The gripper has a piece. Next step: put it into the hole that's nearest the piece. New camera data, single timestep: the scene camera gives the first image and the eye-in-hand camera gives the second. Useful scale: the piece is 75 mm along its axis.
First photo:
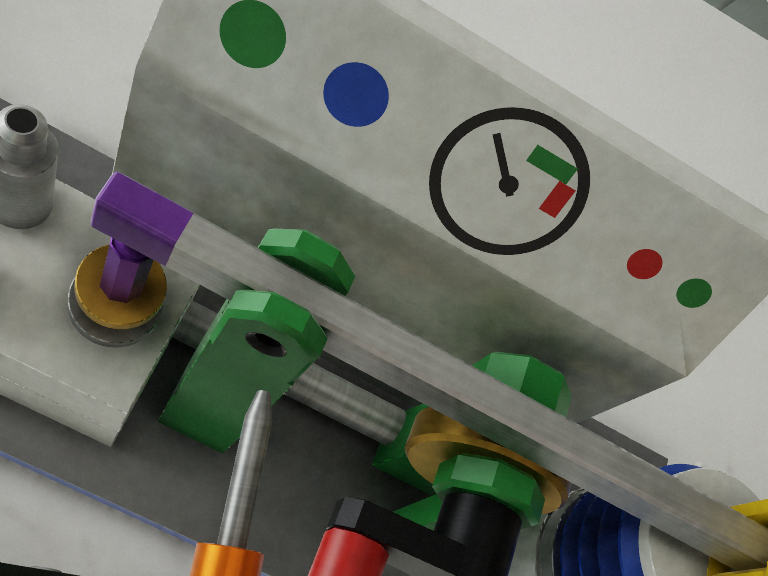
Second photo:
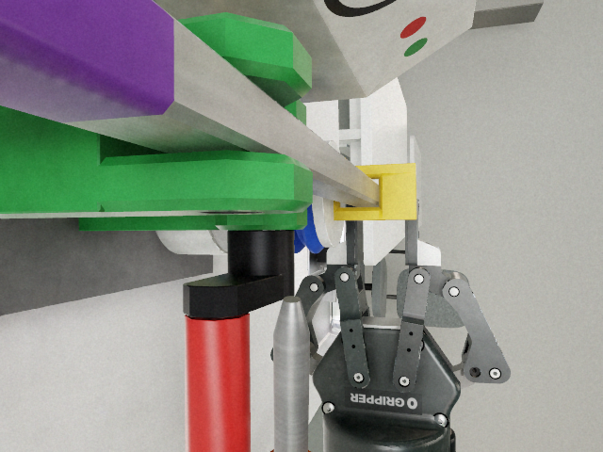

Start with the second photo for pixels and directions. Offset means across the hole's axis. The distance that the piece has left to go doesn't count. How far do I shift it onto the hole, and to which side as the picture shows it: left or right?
10 mm to the left

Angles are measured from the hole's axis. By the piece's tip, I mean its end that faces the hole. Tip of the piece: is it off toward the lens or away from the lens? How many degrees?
Toward the lens, 15°

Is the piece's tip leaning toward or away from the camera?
It's leaning toward the camera.
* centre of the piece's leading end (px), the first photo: (264, 392)
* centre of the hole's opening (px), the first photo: (265, 344)
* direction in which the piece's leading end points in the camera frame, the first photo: [0.15, -0.92, 0.37]
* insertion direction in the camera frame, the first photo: [0.34, -0.80, 0.50]
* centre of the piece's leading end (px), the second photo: (291, 299)
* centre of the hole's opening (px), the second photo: (231, 212)
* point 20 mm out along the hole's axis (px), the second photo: (231, 338)
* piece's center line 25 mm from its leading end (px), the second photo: (291, 433)
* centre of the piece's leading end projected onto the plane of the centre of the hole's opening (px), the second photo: (291, 212)
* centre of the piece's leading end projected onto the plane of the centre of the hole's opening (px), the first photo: (289, 339)

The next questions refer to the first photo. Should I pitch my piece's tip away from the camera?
Yes.

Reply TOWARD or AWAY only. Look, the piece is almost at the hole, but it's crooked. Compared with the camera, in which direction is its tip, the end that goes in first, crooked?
TOWARD
